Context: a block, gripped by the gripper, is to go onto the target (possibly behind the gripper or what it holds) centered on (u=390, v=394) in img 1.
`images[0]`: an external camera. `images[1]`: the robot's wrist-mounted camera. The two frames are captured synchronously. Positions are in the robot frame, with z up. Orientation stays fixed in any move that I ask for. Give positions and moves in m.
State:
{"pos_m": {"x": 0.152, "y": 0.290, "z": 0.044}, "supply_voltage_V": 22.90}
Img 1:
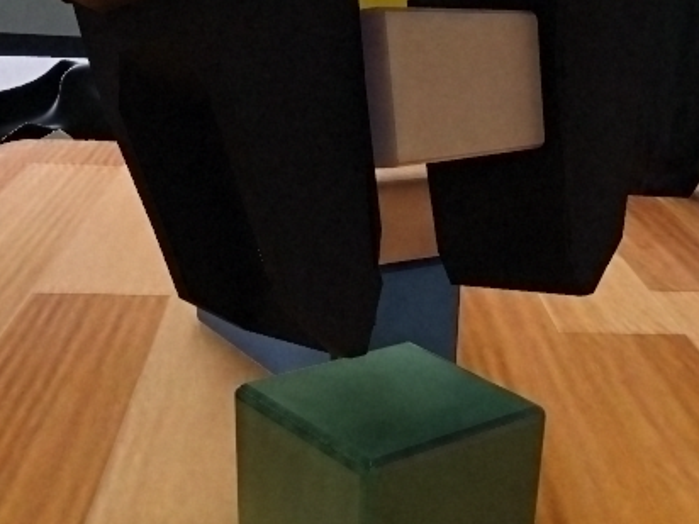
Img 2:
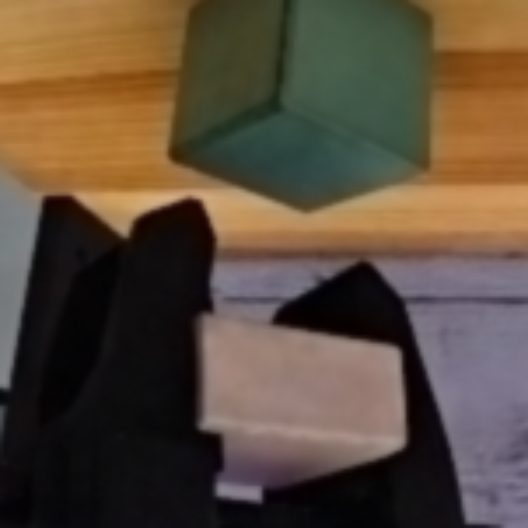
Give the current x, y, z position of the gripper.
{"x": 0.152, "y": 0.290, "z": 0.044}
